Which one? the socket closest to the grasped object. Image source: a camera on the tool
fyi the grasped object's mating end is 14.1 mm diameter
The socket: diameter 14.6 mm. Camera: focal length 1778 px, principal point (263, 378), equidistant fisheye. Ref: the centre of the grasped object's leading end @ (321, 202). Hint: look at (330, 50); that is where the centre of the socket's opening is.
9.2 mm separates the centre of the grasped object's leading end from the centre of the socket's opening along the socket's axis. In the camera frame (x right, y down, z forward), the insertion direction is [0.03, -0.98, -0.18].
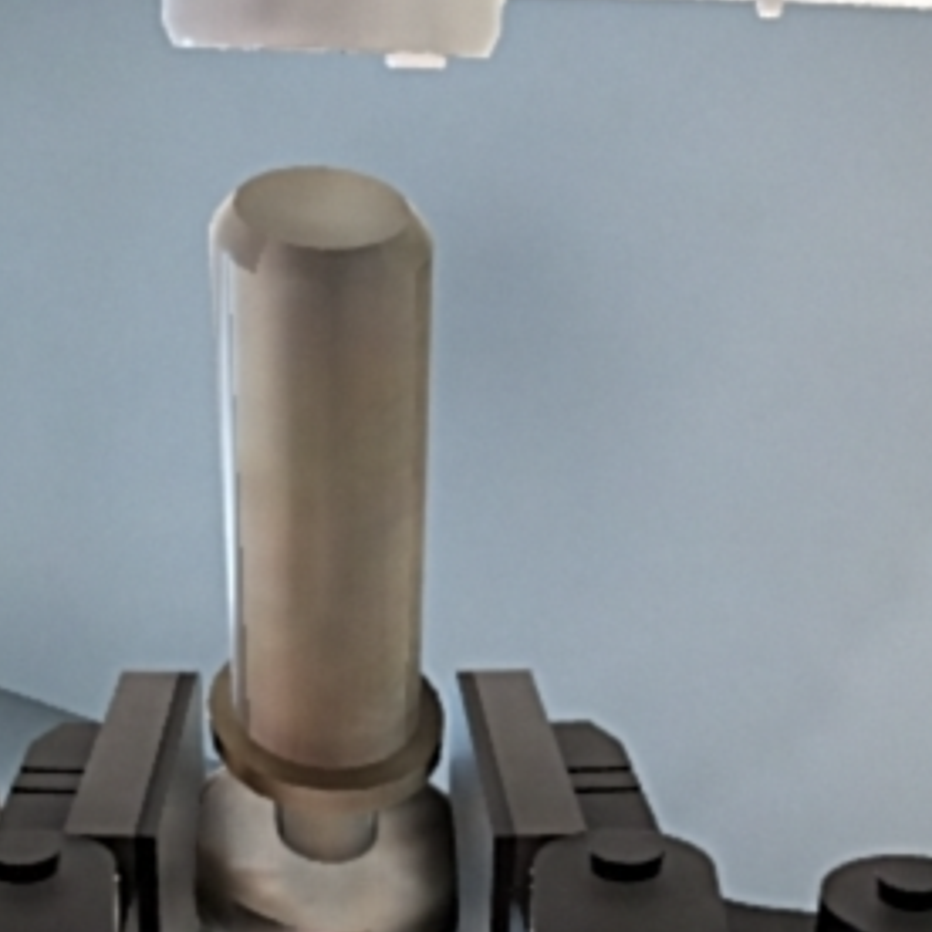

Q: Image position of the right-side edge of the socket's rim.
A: (458, 55)

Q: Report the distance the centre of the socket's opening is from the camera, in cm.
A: 10.7 cm

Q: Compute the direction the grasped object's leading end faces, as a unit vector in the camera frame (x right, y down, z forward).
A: [0.00, -0.77, -0.63]

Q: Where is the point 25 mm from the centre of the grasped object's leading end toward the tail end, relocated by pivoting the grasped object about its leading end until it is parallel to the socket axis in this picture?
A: (305, 599)

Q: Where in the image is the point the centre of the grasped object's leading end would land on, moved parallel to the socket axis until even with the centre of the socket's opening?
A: (327, 50)

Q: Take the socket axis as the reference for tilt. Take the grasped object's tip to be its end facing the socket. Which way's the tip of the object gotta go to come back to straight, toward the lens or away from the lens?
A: Away

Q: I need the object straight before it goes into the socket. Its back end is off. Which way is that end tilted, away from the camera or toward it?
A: Away from the camera.

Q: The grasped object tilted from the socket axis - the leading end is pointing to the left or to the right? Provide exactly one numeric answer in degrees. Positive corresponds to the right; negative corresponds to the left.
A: 0
